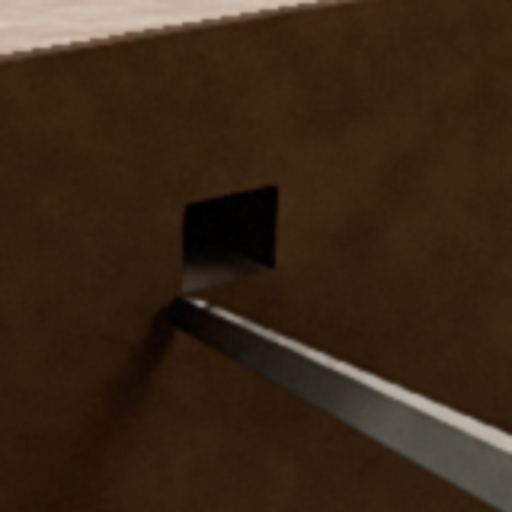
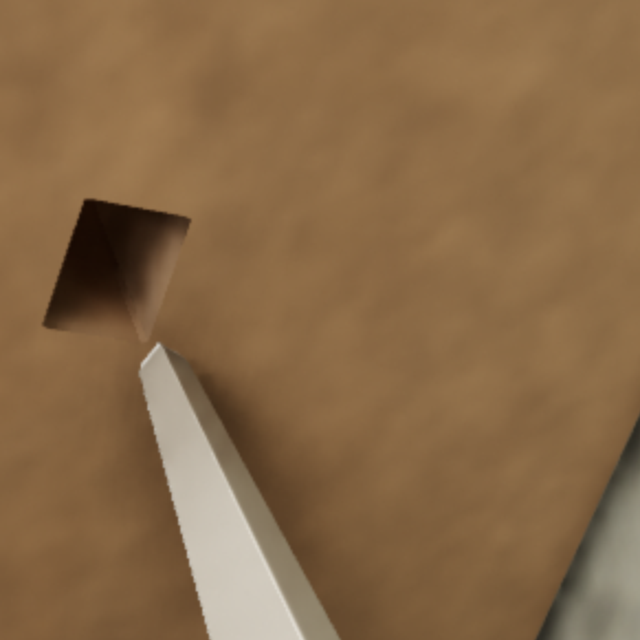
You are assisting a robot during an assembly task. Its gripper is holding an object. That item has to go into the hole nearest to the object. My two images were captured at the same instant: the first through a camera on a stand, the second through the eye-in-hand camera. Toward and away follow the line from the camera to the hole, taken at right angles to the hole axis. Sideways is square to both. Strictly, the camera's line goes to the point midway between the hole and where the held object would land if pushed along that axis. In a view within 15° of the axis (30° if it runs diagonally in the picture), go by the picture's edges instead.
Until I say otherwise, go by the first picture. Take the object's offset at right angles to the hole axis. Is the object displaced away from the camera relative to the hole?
No

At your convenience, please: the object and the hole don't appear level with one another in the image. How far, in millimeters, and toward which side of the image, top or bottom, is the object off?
Toward the bottom, 7 mm

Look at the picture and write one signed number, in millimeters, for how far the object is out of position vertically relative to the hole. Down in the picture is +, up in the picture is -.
+7 mm

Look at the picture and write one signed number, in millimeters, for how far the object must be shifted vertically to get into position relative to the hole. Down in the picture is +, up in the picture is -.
-7 mm

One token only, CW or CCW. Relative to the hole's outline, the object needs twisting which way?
CCW

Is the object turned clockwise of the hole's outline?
Yes.

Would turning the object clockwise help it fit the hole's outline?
No.
